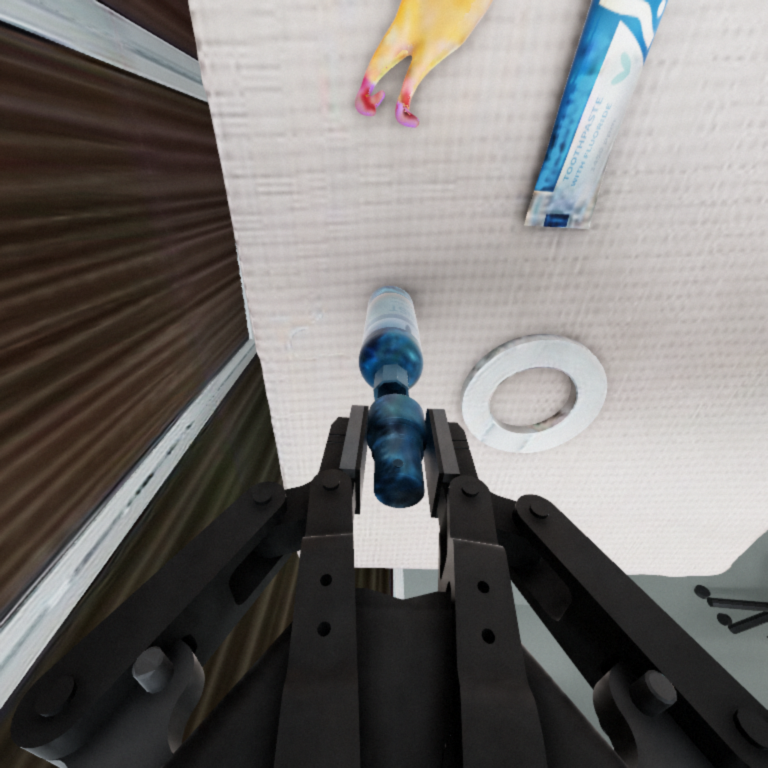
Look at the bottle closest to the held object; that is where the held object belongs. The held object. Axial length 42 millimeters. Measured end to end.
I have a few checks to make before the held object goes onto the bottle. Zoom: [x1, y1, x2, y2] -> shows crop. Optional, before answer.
[260, 290, 480, 510]
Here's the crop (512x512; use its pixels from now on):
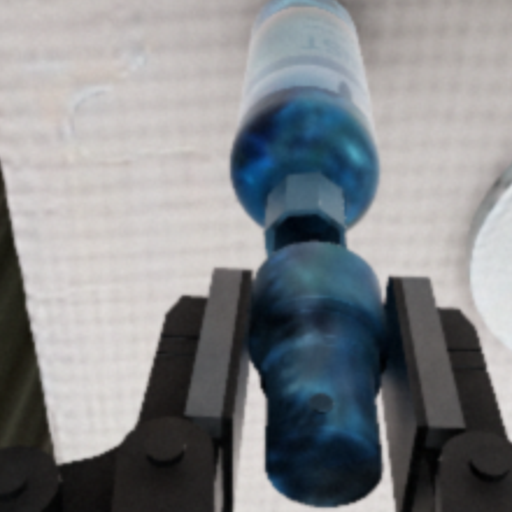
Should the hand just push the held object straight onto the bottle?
No. Move the held object 2.2 mm left and 5.2 mm farther from the camera. Then slide it straight on.
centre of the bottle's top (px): (305,245)
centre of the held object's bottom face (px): (316,291)
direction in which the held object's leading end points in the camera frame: [0.03, -0.54, 0.84]
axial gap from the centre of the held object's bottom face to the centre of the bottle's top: 23.9 mm
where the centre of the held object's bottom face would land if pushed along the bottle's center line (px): (315,225)
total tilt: 1°
